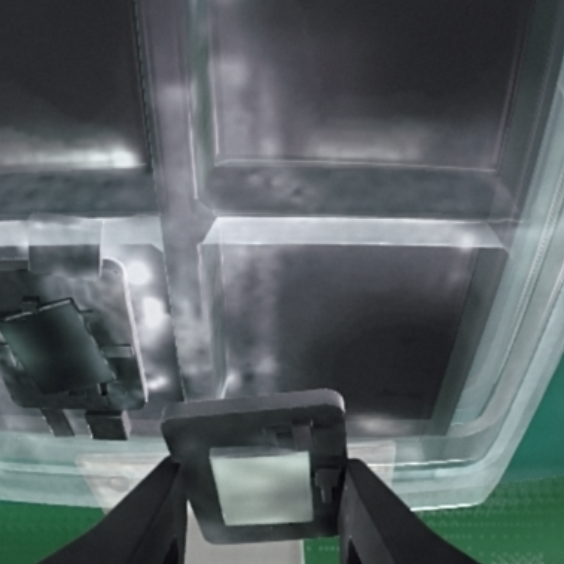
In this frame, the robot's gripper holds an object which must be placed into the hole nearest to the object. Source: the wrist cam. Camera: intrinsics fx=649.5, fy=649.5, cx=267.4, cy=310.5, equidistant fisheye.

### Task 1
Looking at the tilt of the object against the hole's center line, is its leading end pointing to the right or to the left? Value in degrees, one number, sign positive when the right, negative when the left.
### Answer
0
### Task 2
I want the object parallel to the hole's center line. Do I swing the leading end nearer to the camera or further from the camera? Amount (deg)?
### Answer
6° nearer
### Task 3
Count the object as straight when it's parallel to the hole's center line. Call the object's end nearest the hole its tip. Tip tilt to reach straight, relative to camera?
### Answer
6° toward the camera.
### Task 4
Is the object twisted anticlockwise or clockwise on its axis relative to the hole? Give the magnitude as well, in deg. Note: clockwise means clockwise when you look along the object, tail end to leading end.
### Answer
9° anticlockwise
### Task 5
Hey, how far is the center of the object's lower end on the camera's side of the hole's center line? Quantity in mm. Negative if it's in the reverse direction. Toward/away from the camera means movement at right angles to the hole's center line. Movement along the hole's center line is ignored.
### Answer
-8.5
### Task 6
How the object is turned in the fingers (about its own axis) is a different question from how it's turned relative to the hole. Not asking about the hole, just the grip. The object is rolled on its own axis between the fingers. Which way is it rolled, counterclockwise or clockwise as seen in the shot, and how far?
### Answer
Counterclockwise, 9°
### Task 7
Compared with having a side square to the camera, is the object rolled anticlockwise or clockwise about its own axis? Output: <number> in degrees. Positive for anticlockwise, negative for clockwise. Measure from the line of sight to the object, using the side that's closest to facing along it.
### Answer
8
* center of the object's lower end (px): (265, 470)
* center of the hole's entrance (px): (344, 390)
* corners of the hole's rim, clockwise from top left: (205, 245), (515, 250), (432, 481), (222, 484)
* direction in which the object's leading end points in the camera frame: [0.00, -0.62, 0.79]
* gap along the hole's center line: 10.3 mm
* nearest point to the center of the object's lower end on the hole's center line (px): (349, 438)
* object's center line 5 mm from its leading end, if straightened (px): (265, 494)
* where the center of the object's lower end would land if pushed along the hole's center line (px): (265, 423)
